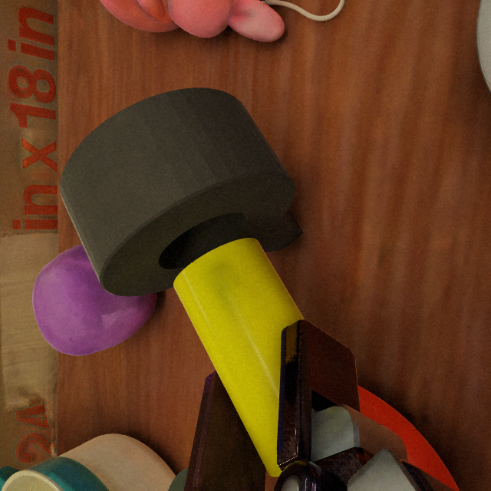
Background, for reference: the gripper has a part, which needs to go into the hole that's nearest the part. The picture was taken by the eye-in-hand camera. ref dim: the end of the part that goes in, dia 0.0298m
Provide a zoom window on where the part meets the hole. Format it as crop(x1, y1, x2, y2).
crop(80, 190, 370, 480)
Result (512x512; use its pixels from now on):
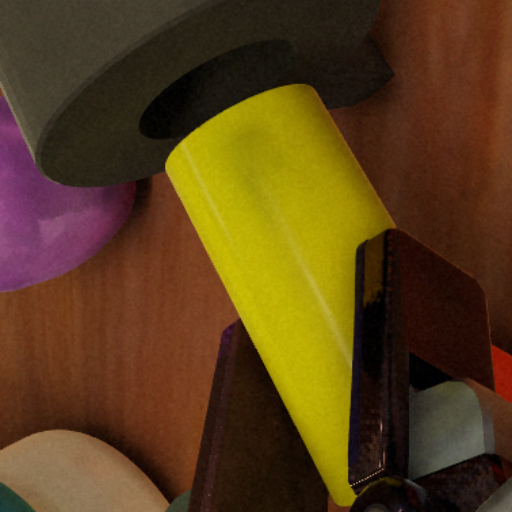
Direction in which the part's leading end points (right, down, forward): [-0.48, -0.83, 0.28]
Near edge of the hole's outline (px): (204, 62)
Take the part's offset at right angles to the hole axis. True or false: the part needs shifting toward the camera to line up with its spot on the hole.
True
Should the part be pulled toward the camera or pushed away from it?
pulled
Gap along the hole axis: 7.5 mm
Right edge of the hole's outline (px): (297, 49)
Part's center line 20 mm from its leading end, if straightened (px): (296, 229)
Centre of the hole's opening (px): (220, 91)
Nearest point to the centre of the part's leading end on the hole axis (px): (240, 127)
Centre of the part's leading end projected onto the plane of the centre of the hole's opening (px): (221, 94)
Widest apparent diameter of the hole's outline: 177 px
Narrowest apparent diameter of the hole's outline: 60 px
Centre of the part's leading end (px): (241, 130)
